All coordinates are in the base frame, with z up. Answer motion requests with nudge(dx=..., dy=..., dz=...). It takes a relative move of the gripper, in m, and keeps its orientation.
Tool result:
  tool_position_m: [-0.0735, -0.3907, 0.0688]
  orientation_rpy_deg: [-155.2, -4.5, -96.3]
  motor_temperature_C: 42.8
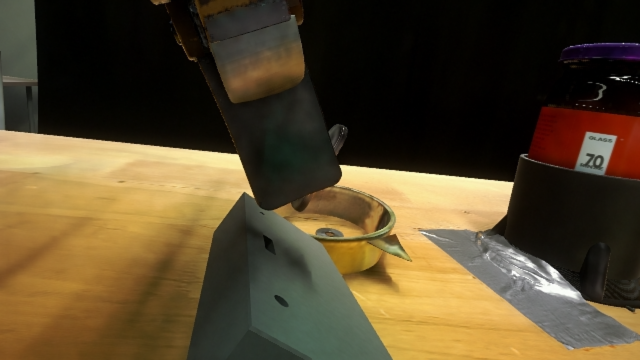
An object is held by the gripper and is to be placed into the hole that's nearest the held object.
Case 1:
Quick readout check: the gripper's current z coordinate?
0.0688
